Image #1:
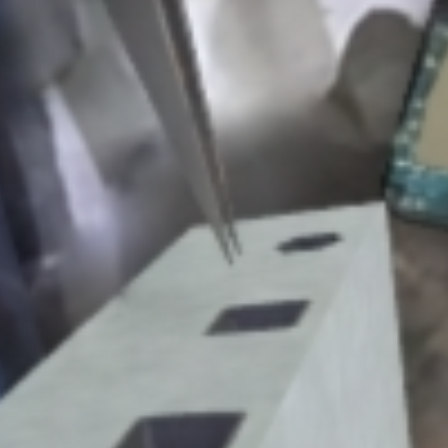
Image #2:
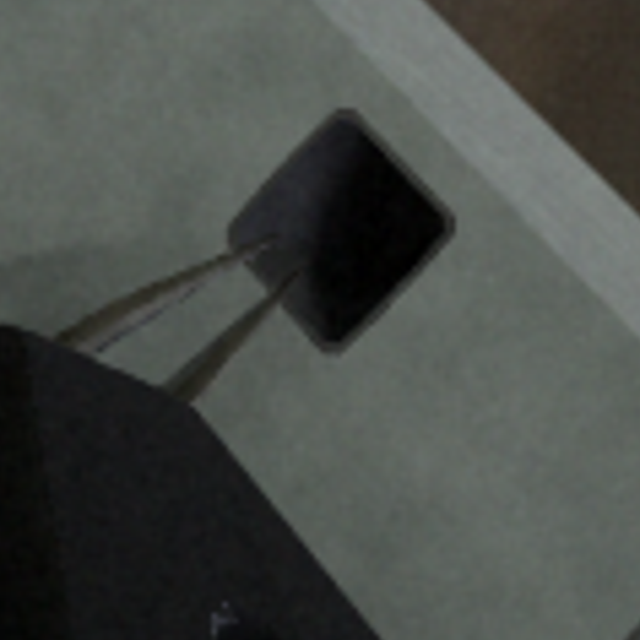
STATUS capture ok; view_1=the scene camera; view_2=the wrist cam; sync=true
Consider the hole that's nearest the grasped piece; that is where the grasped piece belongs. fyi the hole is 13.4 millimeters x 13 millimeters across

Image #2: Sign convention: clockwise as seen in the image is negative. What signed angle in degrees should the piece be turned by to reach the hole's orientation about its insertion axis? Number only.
12

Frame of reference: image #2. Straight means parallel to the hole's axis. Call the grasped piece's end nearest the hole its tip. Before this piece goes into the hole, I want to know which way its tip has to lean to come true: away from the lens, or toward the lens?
Toward the lens

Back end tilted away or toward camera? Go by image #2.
toward

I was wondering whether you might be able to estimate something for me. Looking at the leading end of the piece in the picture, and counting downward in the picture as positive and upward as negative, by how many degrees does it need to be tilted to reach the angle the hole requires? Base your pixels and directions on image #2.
+13°

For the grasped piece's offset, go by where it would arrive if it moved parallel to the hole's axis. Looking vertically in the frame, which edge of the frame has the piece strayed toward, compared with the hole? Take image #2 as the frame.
The bottom edge

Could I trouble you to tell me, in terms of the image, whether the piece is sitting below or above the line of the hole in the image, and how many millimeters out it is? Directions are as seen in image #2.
Below, 2.4 mm

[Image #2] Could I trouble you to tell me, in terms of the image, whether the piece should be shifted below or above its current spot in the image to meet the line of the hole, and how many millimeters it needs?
Above, 2.4 mm
